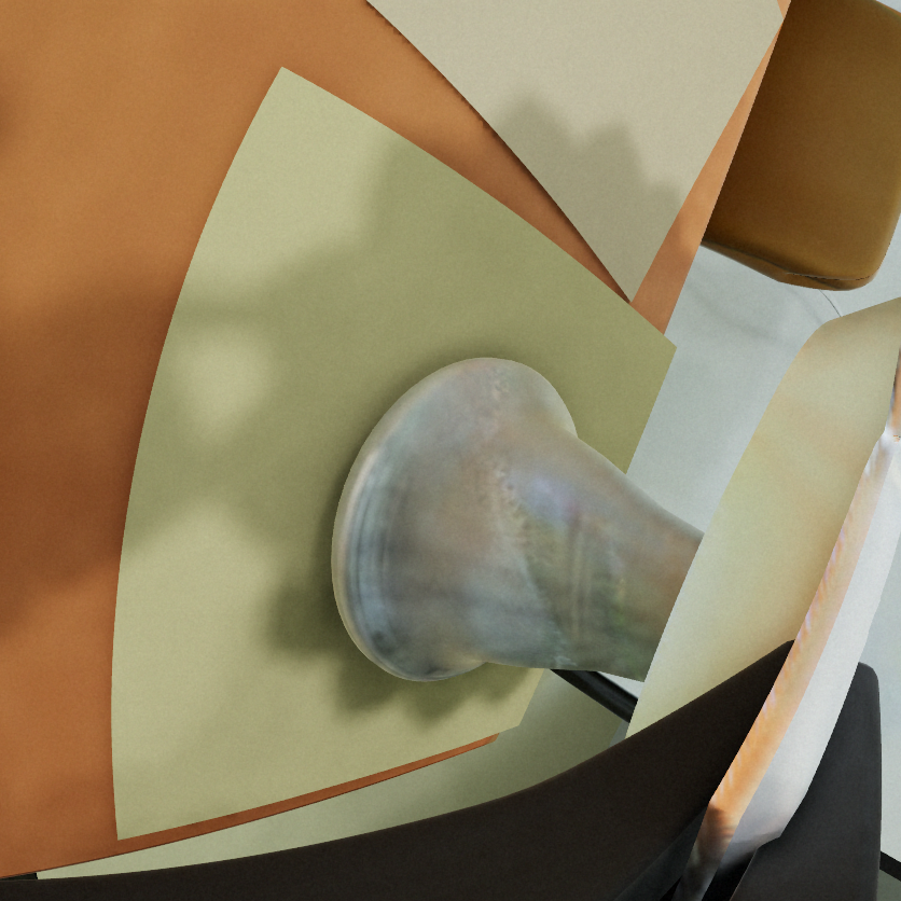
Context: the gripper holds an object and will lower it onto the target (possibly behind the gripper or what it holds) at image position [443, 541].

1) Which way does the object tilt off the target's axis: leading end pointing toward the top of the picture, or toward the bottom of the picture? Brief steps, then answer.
Leading end at (470, 524)
50 mm back along its center line: (565, 563)
If it were straight, that would be at (559, 577)
The difference has a component of 14.8 px toward the top of the picture
At about 2.64 px/mm, that's 14.8 / 2.64 = 5.6 mm
Its rear end leans asin(5.6 / 50) = 6° that way, so its leading end points toward the bottom of the picture
=> down

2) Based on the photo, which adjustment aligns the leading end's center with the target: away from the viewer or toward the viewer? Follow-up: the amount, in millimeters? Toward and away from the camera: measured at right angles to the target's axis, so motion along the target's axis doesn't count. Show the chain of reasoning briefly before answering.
Leading end at (470, 524), target at (443, 541)
Gap along the axis ≈ 12.4 mm
Pushed straight on, it lands at (451, 513)
Its miss has a component of 7.7 px toward the viewer
Scale that way ≈ 1.46 px/mm
Offset = 7.7 / 1.46 = 5.3 mm
=> 5.3 mm away
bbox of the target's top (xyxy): [117, 64, 678, 841]
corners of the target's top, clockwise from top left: (282, 64), (678, 347), (519, 726), (117, 841)
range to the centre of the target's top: 25.8 cm
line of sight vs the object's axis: 50°
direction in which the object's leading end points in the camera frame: [-0.78, -0.32, 0.54]
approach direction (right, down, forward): [-0.74, -0.42, 0.52]
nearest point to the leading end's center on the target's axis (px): (462, 552)
